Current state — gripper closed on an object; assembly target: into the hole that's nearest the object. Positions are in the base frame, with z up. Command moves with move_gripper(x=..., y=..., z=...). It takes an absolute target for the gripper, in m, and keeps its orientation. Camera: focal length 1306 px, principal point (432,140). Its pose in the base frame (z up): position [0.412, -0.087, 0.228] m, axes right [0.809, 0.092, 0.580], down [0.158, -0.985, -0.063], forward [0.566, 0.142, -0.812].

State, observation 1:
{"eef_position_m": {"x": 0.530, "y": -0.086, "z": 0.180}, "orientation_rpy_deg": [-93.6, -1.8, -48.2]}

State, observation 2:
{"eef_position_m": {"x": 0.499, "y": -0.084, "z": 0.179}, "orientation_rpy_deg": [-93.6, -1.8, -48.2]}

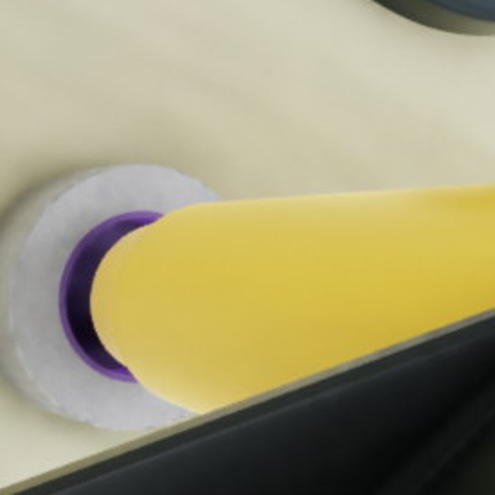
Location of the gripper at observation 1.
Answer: {"x": 0.530, "y": -0.086, "z": 0.180}

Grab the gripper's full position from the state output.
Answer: {"x": 0.499, "y": -0.084, "z": 0.179}

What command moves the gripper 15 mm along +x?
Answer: move_gripper(x=0.514, y=-0.084, z=0.179)

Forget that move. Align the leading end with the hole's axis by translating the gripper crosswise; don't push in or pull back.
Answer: move_gripper(x=0.501, y=-0.084, z=0.179)
